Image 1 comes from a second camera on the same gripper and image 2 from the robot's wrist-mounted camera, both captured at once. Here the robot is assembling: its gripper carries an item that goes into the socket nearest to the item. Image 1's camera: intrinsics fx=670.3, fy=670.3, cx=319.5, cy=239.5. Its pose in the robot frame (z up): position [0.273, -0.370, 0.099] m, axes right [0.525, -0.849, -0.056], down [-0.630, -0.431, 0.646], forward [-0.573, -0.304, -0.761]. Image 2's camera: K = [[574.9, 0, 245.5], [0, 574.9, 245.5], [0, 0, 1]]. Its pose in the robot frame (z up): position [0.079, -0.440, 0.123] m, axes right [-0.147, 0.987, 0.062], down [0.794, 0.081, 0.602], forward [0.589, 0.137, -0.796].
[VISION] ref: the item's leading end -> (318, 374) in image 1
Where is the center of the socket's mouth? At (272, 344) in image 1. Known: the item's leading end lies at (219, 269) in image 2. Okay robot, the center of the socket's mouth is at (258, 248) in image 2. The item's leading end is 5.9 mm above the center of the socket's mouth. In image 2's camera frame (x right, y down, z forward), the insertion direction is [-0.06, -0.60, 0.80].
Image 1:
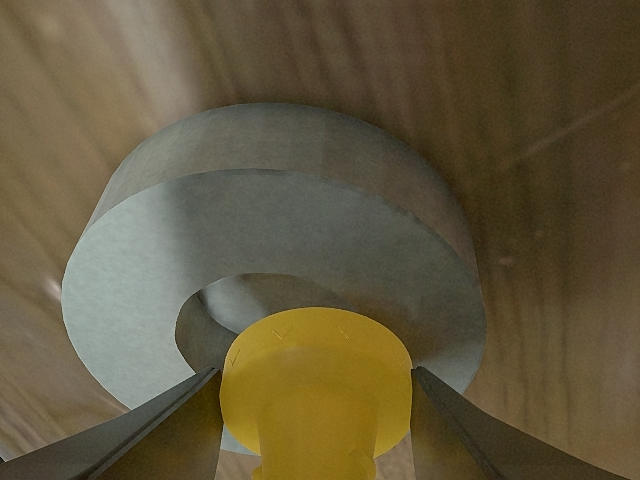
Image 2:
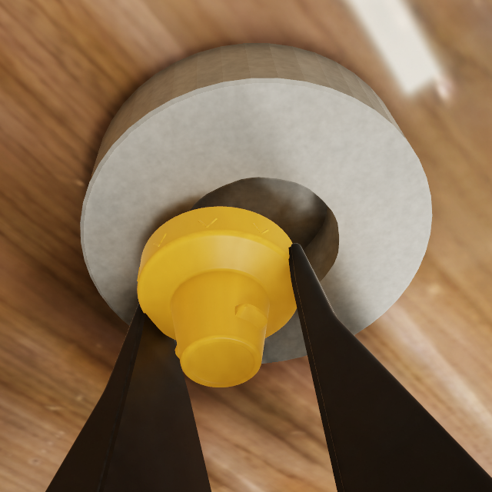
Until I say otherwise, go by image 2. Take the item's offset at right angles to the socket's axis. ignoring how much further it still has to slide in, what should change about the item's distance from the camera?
make it closer
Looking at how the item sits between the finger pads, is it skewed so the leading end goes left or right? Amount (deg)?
0°
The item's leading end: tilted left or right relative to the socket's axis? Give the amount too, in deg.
Right, 1°
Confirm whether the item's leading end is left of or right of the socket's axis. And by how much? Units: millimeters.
Left, 11 mm
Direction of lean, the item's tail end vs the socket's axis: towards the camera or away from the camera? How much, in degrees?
Away, 3°
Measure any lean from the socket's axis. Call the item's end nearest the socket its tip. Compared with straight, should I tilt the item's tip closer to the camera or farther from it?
Farther from the camera.
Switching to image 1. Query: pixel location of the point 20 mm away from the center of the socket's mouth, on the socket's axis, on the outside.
(261, 421)
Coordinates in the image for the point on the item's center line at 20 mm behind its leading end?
(316, 455)
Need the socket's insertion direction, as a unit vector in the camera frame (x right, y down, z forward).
[0.06, -0.65, 0.76]
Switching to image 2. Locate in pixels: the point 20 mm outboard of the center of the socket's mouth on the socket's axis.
(265, 299)
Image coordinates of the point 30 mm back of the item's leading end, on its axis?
(221, 361)
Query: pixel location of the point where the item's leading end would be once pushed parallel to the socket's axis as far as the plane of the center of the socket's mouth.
(219, 255)
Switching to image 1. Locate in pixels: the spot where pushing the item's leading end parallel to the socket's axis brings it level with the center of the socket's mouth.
(319, 353)
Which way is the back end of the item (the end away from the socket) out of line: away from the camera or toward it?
Toward it
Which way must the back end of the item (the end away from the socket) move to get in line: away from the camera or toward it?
Away from the camera
